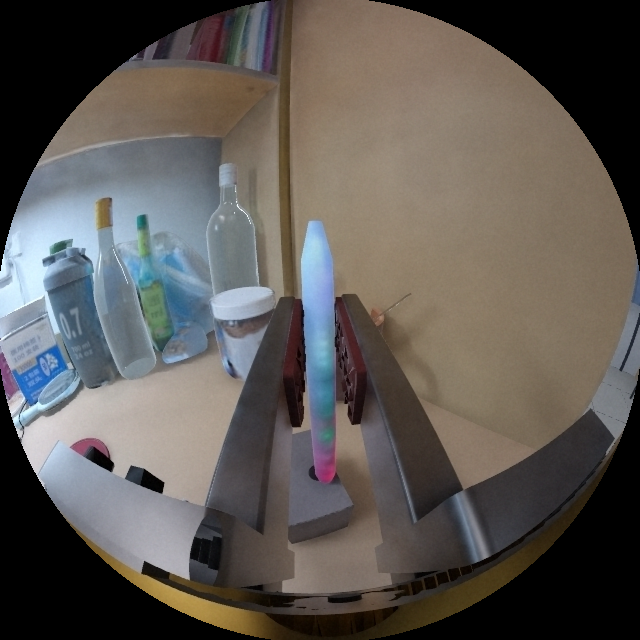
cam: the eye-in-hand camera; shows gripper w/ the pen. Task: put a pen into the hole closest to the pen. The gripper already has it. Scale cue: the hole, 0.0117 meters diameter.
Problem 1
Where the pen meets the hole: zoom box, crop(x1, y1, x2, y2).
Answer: crop(290, 410, 390, 510)
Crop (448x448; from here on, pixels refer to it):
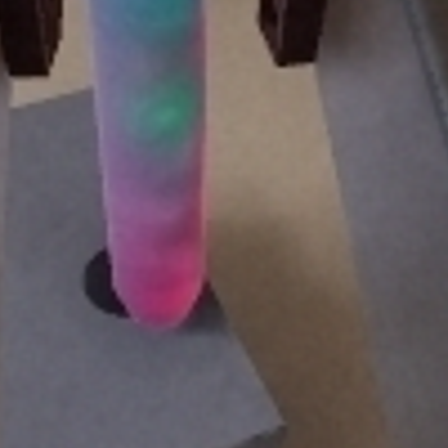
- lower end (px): (159, 303)
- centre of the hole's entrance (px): (127, 279)
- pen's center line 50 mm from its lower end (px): (147, 28)
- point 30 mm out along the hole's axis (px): (119, 156)
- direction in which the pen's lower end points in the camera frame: [0.04, 0.95, 0.30]
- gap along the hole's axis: 2.7 mm
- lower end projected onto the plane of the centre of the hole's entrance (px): (159, 312)
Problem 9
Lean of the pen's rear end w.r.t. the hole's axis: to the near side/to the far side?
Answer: far side
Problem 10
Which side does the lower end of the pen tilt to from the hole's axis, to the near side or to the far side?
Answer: near side
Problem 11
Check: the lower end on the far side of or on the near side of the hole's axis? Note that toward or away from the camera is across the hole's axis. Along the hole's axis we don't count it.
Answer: near side
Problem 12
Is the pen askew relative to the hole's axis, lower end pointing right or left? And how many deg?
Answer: right, 1 deg
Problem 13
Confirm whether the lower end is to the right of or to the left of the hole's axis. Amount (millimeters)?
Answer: right, 3.9 mm
